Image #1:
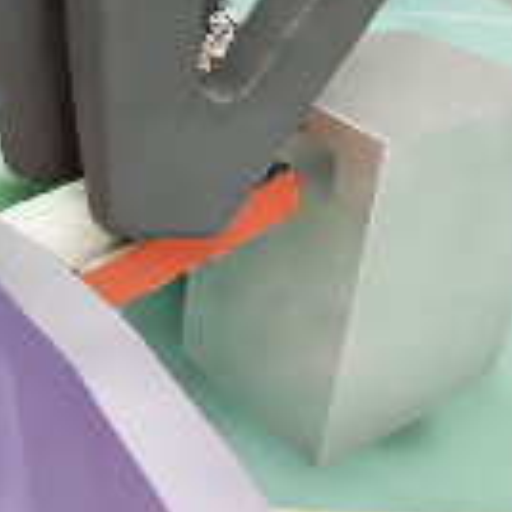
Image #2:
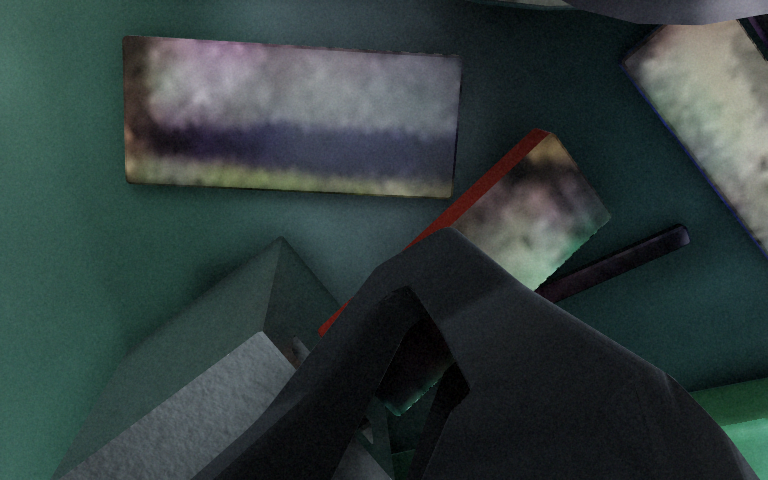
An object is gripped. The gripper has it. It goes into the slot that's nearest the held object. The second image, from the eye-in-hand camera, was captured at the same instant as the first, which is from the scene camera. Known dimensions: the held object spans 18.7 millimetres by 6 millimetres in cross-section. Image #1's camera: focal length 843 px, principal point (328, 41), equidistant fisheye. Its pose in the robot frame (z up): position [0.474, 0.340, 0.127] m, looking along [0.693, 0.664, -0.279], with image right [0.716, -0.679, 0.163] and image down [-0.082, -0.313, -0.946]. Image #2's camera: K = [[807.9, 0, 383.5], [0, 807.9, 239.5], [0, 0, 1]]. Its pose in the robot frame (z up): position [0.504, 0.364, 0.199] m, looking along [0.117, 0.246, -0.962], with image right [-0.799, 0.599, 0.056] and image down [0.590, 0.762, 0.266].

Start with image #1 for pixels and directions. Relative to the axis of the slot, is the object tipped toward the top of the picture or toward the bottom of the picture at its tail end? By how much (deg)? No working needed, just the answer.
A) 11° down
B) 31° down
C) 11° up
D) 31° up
A
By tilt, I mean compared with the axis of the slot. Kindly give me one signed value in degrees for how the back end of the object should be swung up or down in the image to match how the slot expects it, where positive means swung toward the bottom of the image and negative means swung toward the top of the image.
-11°
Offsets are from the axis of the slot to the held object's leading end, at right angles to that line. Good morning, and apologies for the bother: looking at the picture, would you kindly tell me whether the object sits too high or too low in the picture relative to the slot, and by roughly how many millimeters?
Too low, by 1.6 mm
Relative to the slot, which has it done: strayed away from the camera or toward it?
away
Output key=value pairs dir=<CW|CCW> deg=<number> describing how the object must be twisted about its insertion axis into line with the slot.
dir=CW deg=10
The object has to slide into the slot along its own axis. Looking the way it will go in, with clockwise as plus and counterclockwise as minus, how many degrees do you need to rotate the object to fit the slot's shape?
+10°
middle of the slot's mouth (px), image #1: (277, 147)
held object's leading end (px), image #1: (244, 168)
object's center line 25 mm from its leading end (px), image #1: (68, 251)
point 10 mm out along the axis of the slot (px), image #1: (211, 162)
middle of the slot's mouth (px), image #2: (333, 389)
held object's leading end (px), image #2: (357, 375)
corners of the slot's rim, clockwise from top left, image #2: (294, 333), (371, 423), (373, 446), (291, 352)
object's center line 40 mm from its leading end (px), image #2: (543, 201)
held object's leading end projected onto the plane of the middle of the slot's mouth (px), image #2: (339, 388)
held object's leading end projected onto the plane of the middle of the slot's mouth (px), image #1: (266, 163)
